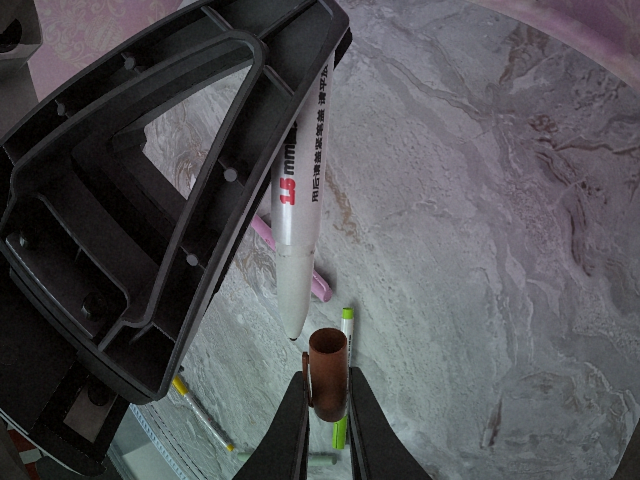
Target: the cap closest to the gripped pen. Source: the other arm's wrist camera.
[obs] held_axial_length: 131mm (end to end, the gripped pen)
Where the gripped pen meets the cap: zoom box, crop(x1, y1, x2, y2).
crop(190, 240, 370, 420)
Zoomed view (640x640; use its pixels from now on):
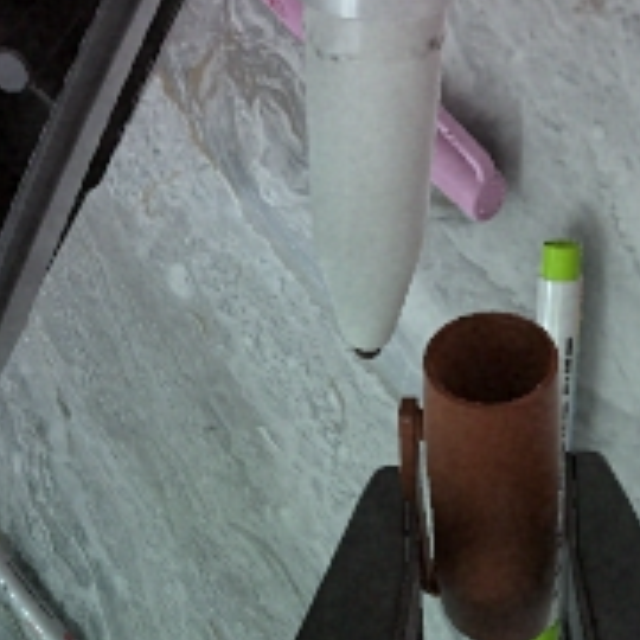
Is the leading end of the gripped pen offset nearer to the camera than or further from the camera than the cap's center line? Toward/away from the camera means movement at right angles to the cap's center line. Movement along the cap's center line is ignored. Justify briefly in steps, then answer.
Leading end at (367, 355), cap at (490, 357)
Gap along the axis ≈ 2.9 mm
Pushed straight in, it lands at (370, 380)
Its miss has a component of 13.8 px nearer to the camera
Scale that way ≈ 9.39 px/mm
Offset = 13.8 / 9.39 = 1.5 mm
Final answer: Nearer
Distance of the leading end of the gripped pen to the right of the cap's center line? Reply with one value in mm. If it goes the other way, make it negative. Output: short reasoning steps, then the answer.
Leading end at (367, 355), cap at (490, 357)
Gap along the axis ≈ 2.9 mm
Pushed straight in, it lands at (370, 380)
Its miss has a component of 121.7 px to the left
Scale that way ≈ 12.86 px/mm
Offset = 121.7 / 12.86 = 9.5 mm
Final answer: -9.5
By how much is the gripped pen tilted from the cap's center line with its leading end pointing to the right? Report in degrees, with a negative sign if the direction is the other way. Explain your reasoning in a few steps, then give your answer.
Leading end at (367, 355)
20 mm back along its center line: (370, 143)
If it were straight, that would be at (339, 143)
The difference has a component of 31.3 px to the right
At about 15.6 px/mm, that's 31.3 / 15.6 = 2.0 mm
Its rear end leans asin(2.0 / 20) = 6° that way, so its leading end points to the left
Final answer: -6
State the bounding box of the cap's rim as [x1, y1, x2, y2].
[431, 315, 550, 402]
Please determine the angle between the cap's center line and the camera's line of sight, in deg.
42°
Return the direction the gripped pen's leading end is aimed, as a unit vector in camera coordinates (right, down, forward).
[-0.07, 0.88, 0.47]
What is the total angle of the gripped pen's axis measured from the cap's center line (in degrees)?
6°
